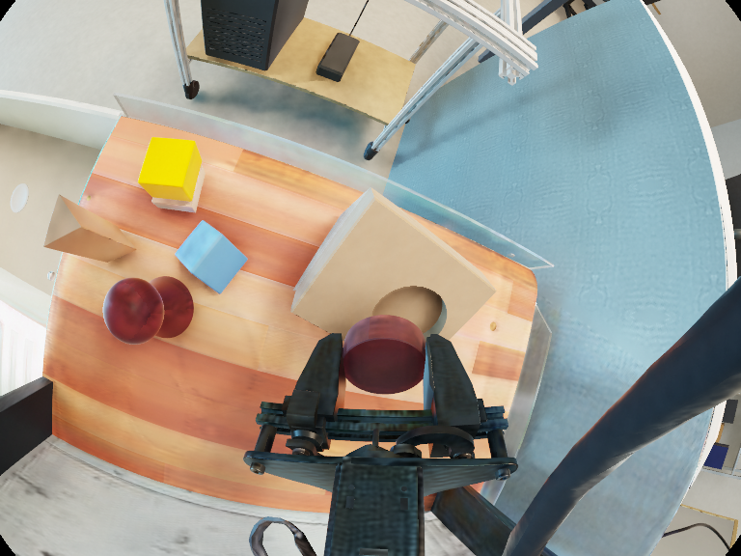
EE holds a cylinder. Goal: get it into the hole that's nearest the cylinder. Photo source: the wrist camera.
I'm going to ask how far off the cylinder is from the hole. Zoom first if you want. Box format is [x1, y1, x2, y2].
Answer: [270, 230, 490, 450]
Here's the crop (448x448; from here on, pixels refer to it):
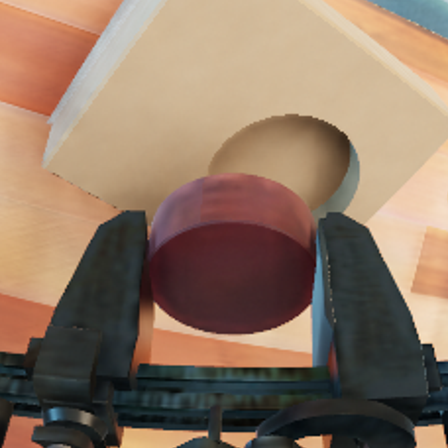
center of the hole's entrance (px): (283, 184)
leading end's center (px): (234, 234)
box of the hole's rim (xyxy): [204, 114, 360, 244]
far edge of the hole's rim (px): (294, 241)
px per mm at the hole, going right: 3.7
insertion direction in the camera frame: [-0.07, -0.46, 0.88]
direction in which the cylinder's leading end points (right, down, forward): [0.05, -0.53, 0.84]
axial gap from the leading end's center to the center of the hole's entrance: 17 mm
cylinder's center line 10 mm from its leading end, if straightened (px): (238, 261)
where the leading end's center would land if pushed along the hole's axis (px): (227, 194)

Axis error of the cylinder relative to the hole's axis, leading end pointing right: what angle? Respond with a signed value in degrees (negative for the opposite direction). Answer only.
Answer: 8

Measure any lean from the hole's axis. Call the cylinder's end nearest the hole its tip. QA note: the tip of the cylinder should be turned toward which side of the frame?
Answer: Left

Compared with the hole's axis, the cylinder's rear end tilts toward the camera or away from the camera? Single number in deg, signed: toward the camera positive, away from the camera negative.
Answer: -3

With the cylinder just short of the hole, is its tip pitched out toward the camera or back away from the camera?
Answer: Out toward the camera
